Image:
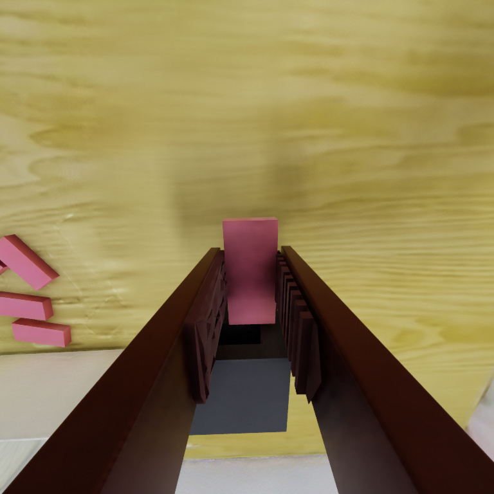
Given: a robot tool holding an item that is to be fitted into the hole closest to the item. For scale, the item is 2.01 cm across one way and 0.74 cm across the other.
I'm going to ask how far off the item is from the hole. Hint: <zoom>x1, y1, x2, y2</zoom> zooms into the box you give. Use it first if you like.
<zoom>160, 180, 360, 380</zoom>
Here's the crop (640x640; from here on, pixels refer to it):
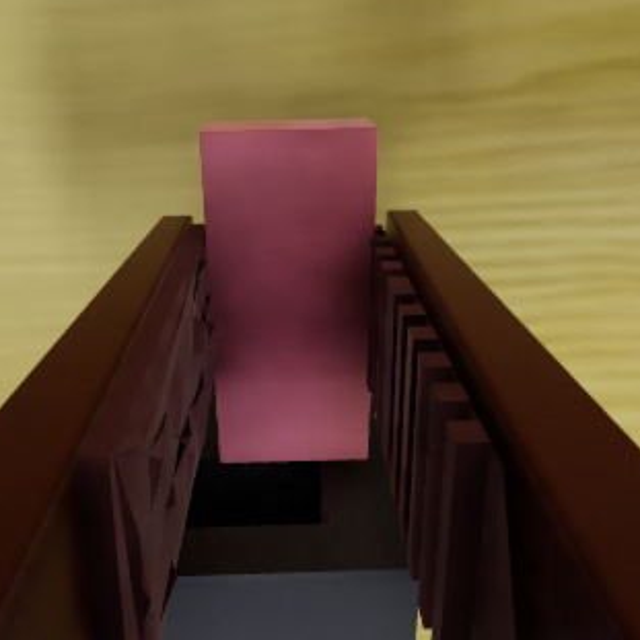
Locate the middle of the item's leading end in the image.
[293, 443]
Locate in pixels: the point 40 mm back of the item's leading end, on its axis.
[288, 167]
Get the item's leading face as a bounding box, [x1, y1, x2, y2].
[219, 424, 368, 464]
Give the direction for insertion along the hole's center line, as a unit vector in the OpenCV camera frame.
[0.02, 0.95, 0.31]
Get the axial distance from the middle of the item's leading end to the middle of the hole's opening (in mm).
2.0 mm
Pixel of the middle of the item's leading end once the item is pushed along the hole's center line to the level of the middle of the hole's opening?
[293, 455]
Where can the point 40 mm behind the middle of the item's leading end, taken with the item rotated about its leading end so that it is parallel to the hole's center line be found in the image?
[288, 167]
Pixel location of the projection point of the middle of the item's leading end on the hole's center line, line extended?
[231, 477]
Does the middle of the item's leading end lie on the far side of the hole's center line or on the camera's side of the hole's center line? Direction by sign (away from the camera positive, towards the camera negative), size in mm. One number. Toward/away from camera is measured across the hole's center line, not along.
5.8
